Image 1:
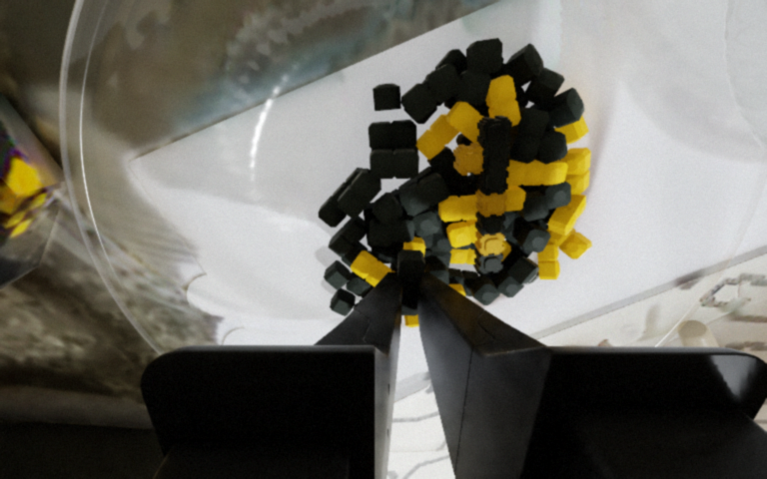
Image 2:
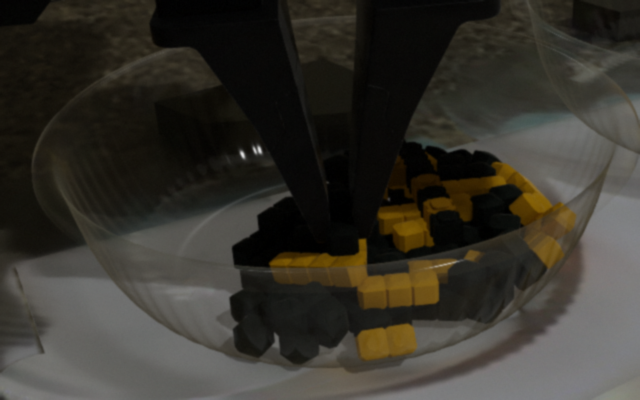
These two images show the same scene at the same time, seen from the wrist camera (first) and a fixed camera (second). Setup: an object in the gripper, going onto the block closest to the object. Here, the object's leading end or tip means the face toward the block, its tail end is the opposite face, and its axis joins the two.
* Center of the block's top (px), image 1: (413, 261)
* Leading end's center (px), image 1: (408, 278)
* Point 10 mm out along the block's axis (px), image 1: (416, 275)
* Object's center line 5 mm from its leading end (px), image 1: (409, 286)
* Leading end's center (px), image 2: (342, 231)
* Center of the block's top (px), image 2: (352, 246)
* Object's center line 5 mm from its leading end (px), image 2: (341, 216)
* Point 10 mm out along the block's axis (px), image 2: (350, 216)
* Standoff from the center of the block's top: 7 mm
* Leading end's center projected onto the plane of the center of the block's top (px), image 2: (344, 252)
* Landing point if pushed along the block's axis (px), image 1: (406, 267)
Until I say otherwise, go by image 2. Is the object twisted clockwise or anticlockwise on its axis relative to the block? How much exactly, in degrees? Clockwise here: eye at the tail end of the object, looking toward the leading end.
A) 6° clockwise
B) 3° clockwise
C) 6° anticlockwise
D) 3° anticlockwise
D
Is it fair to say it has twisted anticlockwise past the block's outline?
Yes
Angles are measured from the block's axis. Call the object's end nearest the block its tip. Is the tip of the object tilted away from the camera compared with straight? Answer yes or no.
yes
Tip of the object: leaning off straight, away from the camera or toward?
Away
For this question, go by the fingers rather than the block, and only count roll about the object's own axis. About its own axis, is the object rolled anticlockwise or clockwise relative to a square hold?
Clockwise
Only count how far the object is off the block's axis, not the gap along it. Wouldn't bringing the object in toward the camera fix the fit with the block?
No
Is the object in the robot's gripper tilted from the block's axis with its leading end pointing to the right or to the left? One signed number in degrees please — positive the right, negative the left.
+1
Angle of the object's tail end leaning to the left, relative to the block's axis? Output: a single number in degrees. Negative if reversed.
+1
